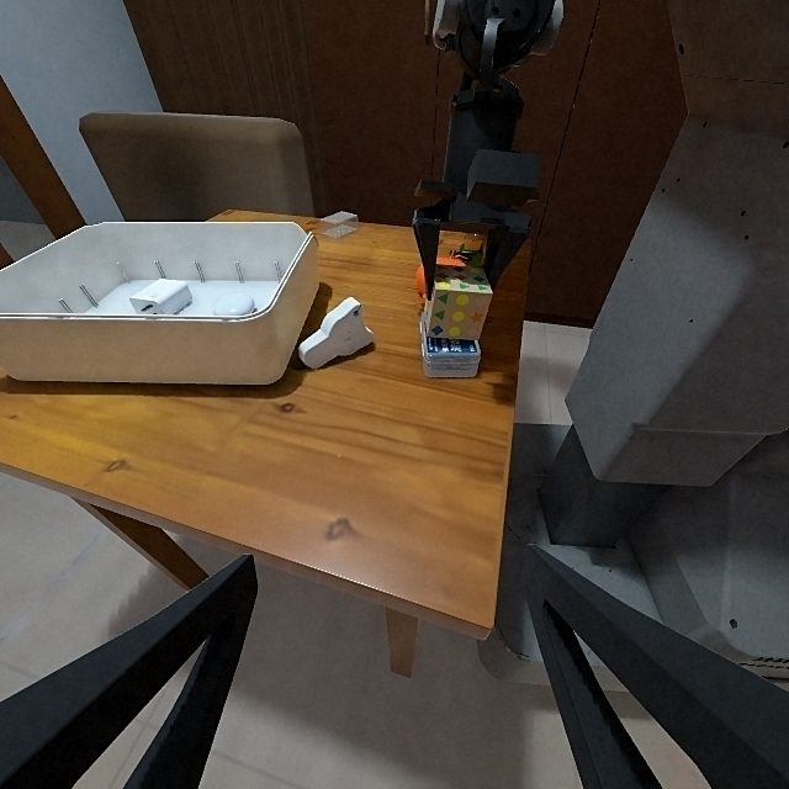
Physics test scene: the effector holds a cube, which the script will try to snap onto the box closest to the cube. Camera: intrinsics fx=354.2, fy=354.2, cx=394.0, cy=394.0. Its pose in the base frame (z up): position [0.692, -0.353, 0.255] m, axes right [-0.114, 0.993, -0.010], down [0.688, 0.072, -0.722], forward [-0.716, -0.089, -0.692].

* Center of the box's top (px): (449, 331)
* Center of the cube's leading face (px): (450, 324)
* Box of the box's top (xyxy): [420, 310, 482, 355]
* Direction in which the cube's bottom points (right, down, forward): [-0.08, 0.71, 0.70]
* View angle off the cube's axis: 58°
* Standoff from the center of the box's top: 8.4 mm
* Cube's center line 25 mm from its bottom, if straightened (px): (452, 304)
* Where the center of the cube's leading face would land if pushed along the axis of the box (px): (449, 330)

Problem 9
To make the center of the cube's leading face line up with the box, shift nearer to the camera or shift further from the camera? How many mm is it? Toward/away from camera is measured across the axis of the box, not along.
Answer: Unclear from this view: somewhere between 4.0 mm nearer and 7.0 mm further. I'd look again from closer, or from another side.

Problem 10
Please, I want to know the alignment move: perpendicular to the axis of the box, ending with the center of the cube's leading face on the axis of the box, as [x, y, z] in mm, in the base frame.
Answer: [0.6, -0.4, 0.0]

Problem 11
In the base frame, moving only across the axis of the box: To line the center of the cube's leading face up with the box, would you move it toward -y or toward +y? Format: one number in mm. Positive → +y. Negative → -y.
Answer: -0.4

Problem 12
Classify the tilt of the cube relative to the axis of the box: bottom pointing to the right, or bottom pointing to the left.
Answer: Left

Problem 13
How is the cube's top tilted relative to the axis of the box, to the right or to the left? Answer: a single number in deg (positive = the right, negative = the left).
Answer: 5

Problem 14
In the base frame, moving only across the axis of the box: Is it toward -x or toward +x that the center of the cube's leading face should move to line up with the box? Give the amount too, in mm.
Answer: Hard to tell from this view: somewhere between 5.0 mm -x and 6.0 mm +x. I'd look again from closer, or from another side.

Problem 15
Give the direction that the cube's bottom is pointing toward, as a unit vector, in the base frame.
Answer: [0.00, -0.09, -1.00]

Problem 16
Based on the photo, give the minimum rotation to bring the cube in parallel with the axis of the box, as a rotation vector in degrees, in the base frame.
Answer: [5, 0, 0]
